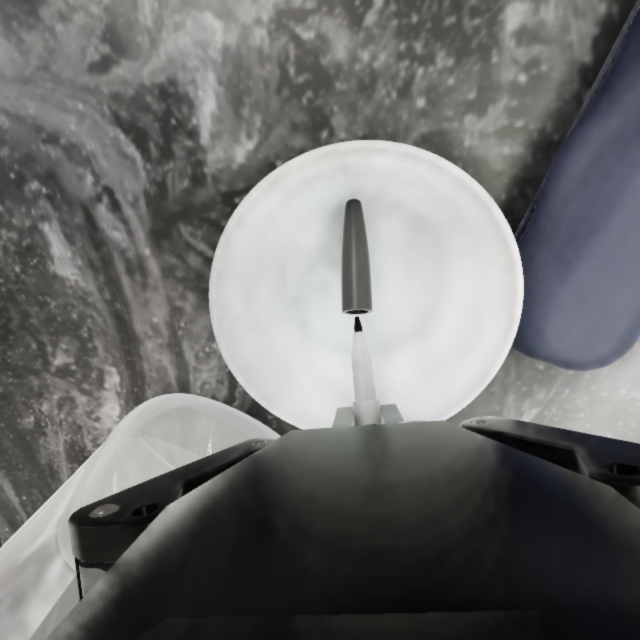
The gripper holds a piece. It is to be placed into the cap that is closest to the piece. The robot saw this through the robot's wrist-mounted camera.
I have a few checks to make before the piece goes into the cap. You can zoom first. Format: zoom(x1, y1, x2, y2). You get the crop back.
zoom(320, 280, 420, 380)
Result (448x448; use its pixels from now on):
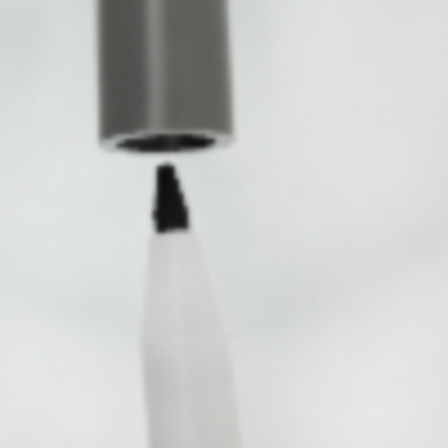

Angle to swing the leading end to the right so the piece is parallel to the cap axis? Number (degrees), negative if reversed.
4

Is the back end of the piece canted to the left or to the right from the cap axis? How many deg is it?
right, 4°

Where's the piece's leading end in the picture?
(165, 161)

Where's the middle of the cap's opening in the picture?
(166, 143)

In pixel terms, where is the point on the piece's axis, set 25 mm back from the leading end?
(194, 429)

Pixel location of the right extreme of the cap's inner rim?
(217, 141)

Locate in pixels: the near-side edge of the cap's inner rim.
(166, 134)

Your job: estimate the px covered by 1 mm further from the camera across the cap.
1.9

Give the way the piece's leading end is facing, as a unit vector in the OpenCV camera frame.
[-0.09, -0.98, 0.18]

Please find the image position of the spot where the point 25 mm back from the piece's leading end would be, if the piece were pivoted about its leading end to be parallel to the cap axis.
(174, 431)

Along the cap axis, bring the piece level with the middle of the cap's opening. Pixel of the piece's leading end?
(164, 143)
